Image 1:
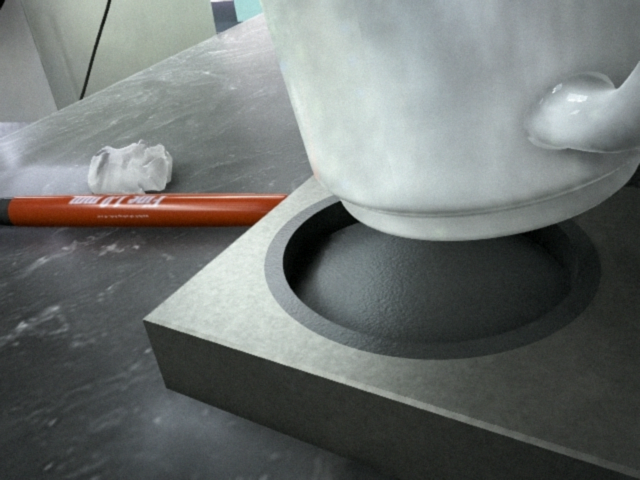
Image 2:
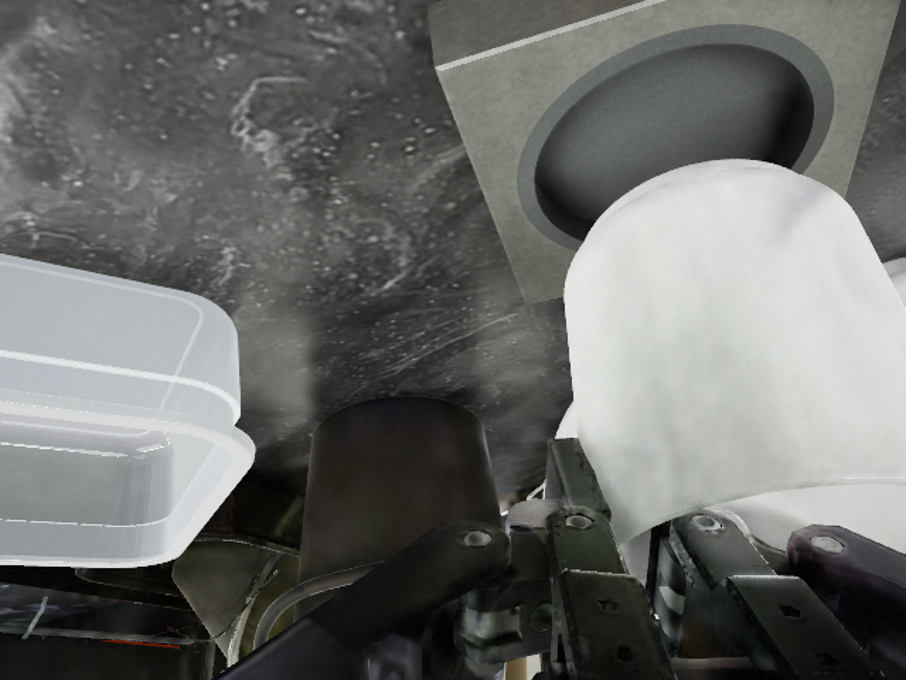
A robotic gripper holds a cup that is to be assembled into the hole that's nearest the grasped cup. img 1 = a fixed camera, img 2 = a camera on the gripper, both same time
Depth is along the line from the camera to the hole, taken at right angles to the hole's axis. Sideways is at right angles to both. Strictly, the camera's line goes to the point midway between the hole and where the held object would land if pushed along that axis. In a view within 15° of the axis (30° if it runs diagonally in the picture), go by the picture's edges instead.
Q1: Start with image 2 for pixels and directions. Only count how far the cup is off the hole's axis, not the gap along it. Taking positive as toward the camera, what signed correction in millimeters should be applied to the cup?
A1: +13.2 mm
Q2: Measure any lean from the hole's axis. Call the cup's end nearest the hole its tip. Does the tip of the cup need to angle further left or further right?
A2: Further left
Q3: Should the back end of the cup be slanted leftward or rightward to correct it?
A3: It should be slanted rightward.
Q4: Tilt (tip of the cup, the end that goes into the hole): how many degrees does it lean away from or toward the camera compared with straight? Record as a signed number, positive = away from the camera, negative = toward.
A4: 9.2°
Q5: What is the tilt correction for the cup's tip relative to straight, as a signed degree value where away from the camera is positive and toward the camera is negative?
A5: -9.2°
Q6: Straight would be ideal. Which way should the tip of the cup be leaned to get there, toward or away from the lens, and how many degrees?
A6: Toward the lens, 9.2°
